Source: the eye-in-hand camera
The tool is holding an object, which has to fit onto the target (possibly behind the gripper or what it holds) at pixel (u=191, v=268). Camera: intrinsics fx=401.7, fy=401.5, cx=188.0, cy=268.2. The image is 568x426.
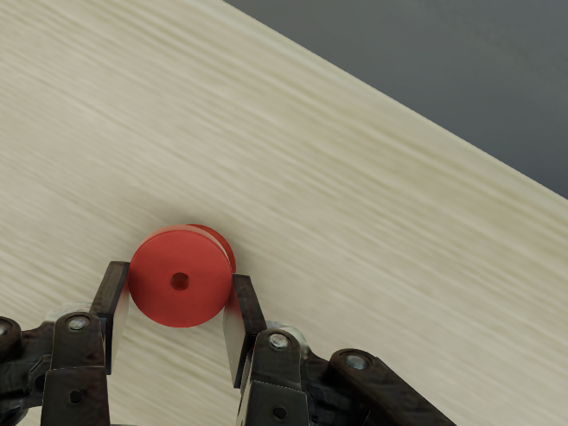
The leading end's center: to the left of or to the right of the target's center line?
left

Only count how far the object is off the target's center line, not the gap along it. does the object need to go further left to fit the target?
no

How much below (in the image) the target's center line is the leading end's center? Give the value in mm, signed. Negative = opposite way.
-0.5

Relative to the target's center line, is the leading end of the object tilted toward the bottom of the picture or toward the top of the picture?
up

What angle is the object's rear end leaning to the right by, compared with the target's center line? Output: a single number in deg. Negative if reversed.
2
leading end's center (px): (180, 272)
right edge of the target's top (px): (236, 269)
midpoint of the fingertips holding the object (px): (178, 289)
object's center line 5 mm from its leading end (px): (180, 277)
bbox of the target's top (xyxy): [147, 223, 236, 312]
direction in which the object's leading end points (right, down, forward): [0.00, -0.31, 0.95]

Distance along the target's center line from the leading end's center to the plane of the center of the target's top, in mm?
Unclear when looking along the axis: about 3 to 20 mm. A look from the side would settle it.
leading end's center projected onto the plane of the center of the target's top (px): (182, 267)
